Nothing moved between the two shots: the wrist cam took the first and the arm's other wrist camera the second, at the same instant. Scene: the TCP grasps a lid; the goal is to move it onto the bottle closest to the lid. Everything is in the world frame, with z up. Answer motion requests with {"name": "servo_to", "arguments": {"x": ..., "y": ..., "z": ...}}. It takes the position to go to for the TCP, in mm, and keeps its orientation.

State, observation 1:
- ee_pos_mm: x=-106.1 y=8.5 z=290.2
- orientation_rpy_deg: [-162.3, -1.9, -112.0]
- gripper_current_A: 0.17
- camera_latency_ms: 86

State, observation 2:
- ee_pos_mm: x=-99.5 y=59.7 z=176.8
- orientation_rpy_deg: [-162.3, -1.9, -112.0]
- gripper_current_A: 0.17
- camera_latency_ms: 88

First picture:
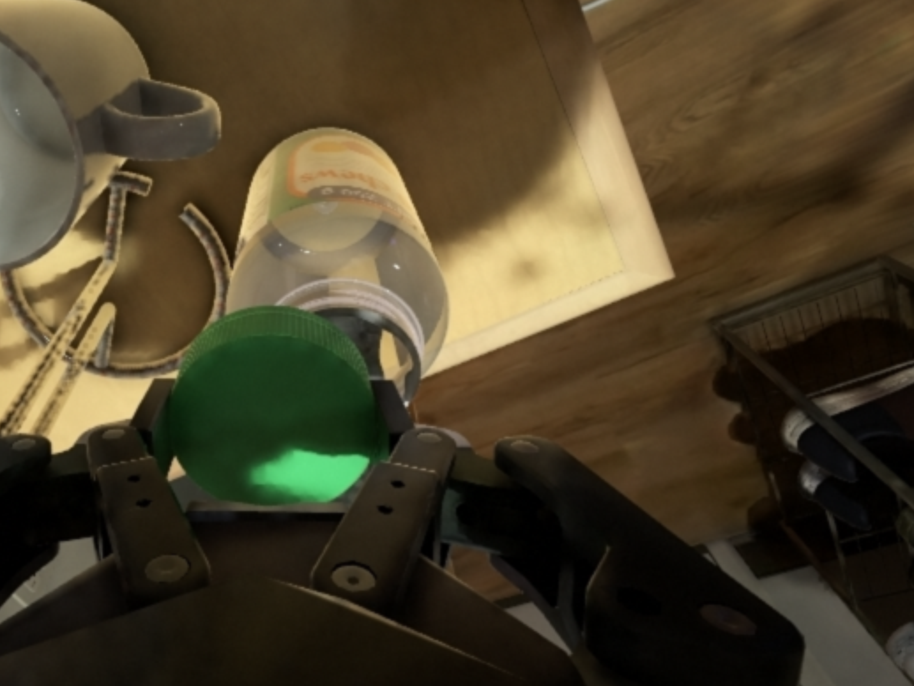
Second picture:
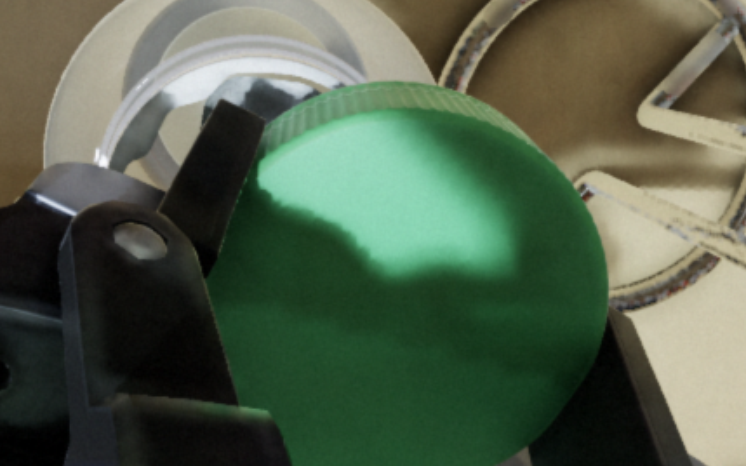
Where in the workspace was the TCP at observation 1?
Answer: x=-106.1 y=8.5 z=290.2
